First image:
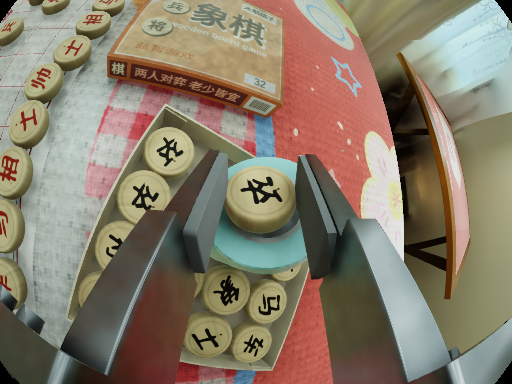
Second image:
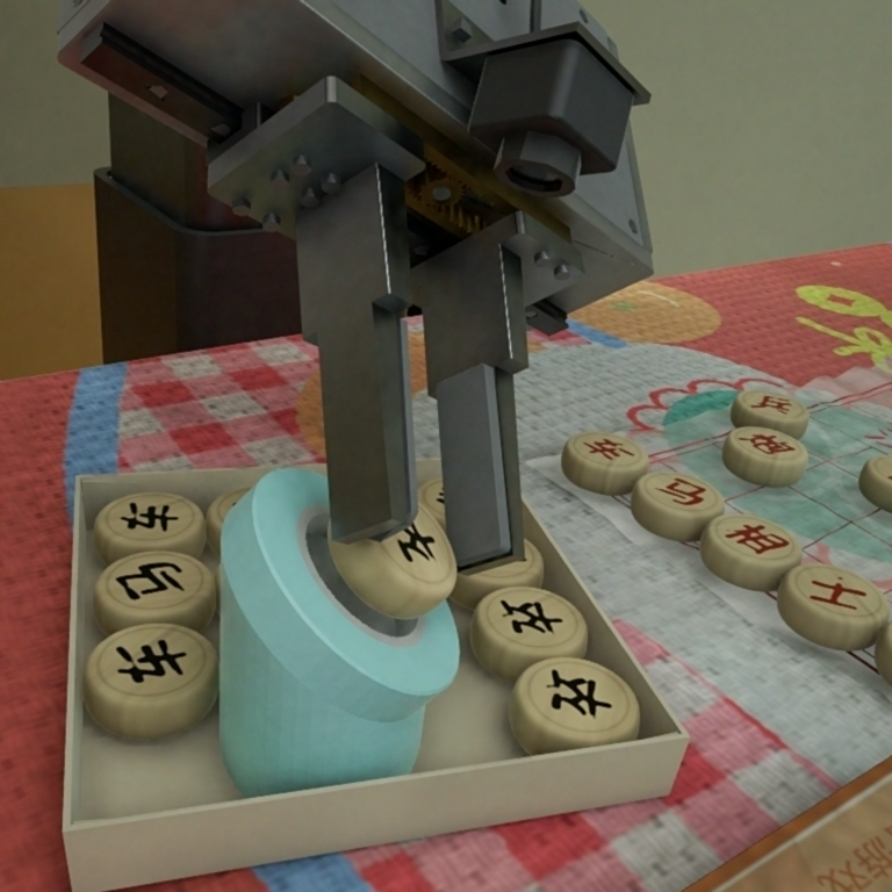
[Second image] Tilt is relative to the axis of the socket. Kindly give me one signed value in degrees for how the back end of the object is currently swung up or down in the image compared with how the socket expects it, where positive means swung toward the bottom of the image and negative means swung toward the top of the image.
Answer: +1.8°
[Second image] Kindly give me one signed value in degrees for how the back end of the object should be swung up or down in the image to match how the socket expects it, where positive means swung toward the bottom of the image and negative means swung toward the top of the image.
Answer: -1.8°
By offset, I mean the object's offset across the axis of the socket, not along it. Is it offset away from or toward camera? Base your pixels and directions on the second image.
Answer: Away
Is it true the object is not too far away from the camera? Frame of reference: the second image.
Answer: No
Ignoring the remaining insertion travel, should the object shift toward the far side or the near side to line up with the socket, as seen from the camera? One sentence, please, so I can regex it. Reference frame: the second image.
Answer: It should shift toward the near side.
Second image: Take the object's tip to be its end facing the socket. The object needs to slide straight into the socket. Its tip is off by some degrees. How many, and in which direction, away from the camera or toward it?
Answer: 6.5 degrees, away from the camera.
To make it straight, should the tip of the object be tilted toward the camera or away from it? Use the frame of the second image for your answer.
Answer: The tip should be tilted 6.5° toward the camera.
